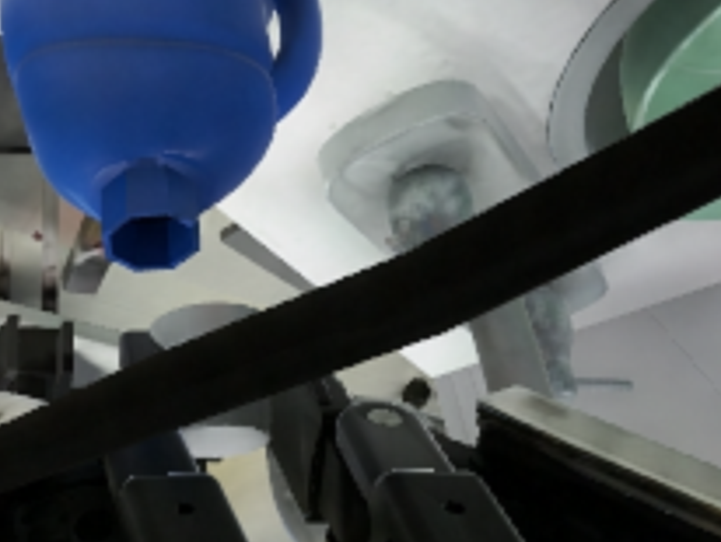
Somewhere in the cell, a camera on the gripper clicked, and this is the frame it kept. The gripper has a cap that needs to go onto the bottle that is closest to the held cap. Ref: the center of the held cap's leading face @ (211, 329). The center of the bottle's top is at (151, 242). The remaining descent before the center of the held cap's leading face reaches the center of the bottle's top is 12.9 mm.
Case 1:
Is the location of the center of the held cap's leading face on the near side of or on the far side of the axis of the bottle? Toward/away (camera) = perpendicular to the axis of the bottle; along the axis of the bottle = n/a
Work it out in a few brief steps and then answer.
Leading end at (211, 329), bottle at (151, 242)
Gap along the axis ≈ 12.9 mm
Pushed straight on, it lands at (206, 276)
Its miss has a component of 38.7 px to the far side
Scale that way ≈ 2.99 px/mm
Offset = 38.7 / 2.99 = 12.9 mm
=> far side

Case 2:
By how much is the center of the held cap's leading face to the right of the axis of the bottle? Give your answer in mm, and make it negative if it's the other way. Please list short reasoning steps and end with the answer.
Leading end at (211, 329), bottle at (151, 242)
Gap along the axis ≈ 12.9 mm
Pushed straight on, it lands at (206, 276)
Its miss has a component of 51.7 px right
Scale that way ≈ 5.06 px/mm
Offset = 51.7 / 5.06 = 10.2 mm
=> 10.2

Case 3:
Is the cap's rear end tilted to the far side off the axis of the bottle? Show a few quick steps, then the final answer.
If it were straight, the cap would be seen about 58° from end-on
It's seen about 65° from end-on
Its rear end leans 65 - 58 = 7° to the far side, so its leading end points to the near side
=> yes
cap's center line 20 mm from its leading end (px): (219, 425)
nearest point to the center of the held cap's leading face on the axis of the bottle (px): (154, 297)
